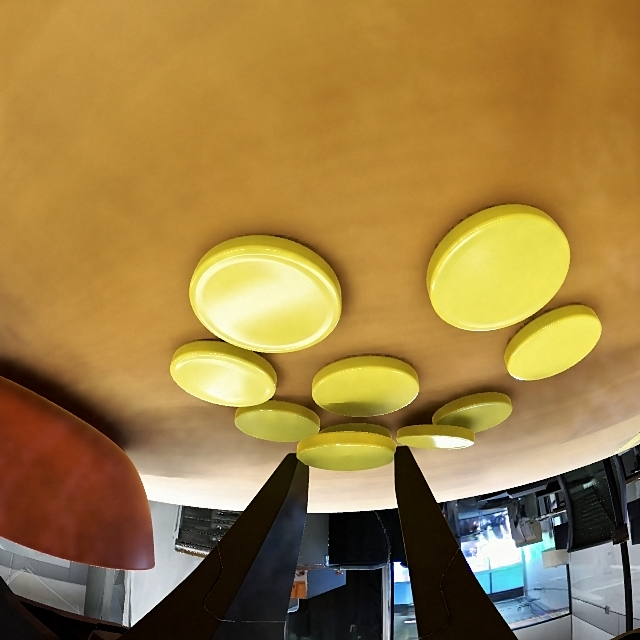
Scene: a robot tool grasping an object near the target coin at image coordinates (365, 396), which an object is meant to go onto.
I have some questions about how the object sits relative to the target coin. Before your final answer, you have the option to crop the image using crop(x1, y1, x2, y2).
crop(230, 250, 490, 510)
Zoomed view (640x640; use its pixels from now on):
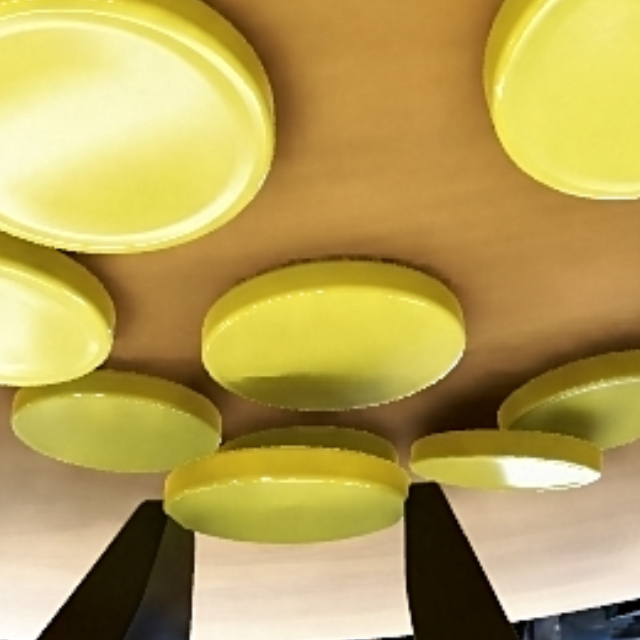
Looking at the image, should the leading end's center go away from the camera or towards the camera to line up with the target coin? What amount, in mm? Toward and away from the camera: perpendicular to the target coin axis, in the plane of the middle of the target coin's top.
Towards, 13.5 mm
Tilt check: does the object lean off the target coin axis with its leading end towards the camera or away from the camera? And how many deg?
0°
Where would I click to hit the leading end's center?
(287, 486)
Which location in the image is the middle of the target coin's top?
(334, 360)
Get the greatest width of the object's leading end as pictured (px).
245 px
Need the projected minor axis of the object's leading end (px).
73 px
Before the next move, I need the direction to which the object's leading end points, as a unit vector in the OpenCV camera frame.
[0.04, -0.77, 0.64]
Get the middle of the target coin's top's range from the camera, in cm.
8.7 cm
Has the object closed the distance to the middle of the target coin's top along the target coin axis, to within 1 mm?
No
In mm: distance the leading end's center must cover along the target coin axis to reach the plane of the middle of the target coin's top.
9.7 mm
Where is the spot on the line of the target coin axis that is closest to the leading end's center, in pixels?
(338, 444)
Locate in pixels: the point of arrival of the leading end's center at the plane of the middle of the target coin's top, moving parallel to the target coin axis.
(286, 411)
